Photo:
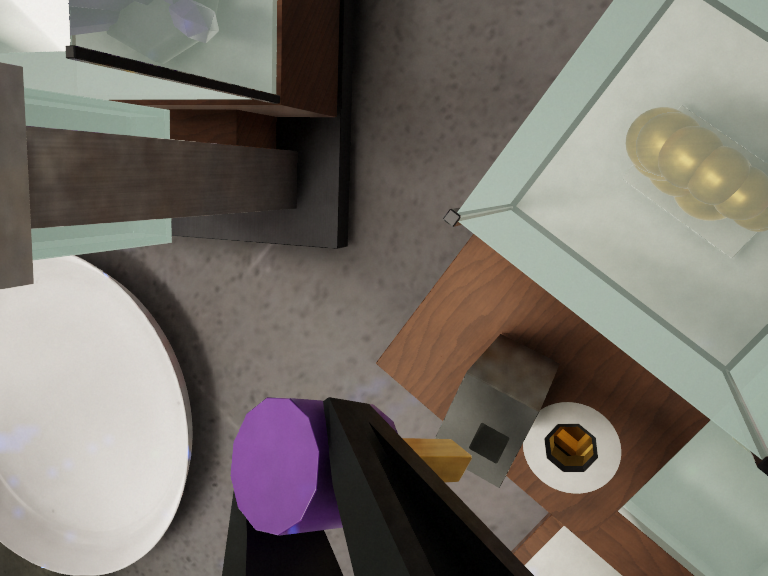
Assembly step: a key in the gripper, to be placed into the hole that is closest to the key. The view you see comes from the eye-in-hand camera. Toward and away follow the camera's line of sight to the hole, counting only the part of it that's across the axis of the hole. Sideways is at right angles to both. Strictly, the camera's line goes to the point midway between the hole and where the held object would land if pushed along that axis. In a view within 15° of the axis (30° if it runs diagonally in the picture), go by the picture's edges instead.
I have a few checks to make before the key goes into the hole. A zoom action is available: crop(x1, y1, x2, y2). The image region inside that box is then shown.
crop(400, 380, 560, 540)
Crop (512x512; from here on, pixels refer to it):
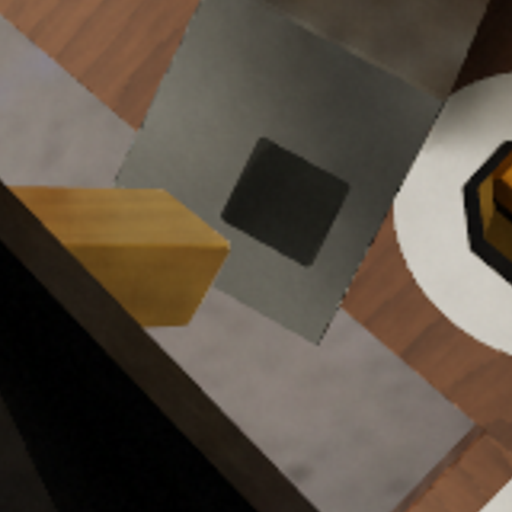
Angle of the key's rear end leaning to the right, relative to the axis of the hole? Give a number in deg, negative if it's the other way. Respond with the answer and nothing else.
-27
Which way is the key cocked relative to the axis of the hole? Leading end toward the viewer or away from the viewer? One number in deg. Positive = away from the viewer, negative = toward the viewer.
6
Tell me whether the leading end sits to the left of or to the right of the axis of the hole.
Left
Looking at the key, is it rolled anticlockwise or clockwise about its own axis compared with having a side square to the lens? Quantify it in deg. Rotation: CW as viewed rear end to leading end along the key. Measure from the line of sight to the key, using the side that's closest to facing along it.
Clockwise, 36°
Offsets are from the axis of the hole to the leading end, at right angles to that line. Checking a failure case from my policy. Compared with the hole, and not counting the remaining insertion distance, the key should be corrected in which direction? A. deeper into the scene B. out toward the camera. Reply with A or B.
A
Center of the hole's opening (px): (284, 202)
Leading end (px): (197, 256)
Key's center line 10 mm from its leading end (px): (115, 258)
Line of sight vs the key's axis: 34°
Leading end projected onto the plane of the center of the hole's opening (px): (253, 167)
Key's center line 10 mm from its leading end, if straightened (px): (161, 312)
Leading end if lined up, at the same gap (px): (232, 294)
